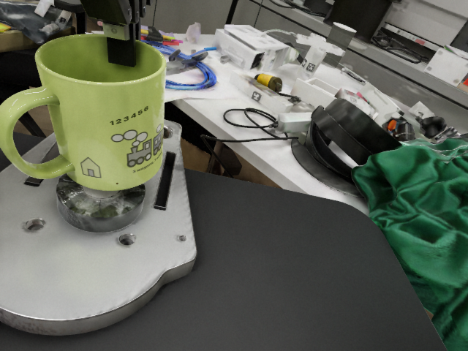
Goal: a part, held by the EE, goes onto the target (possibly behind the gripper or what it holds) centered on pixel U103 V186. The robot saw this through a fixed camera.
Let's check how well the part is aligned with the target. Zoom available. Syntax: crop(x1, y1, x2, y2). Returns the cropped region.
crop(0, 40, 240, 280)
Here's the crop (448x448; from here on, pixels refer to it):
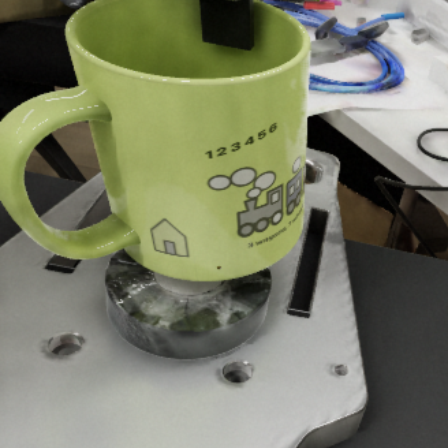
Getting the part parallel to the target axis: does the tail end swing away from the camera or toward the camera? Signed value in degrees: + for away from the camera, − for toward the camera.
2
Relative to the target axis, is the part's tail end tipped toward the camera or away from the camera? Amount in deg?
2 deg toward
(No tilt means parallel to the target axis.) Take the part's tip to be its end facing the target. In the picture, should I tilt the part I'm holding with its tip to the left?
Yes
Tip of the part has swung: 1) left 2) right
2
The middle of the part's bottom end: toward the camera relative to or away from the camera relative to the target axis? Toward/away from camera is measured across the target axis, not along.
Away
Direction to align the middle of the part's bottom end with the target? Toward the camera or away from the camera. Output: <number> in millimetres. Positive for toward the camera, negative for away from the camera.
25.8
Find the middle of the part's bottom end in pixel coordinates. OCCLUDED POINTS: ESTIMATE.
(215, 222)
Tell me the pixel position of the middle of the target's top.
(194, 272)
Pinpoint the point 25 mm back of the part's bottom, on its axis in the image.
(210, 180)
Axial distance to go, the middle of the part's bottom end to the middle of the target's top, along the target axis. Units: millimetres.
10.5 mm
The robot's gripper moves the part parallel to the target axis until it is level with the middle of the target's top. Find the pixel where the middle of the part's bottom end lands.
(213, 238)
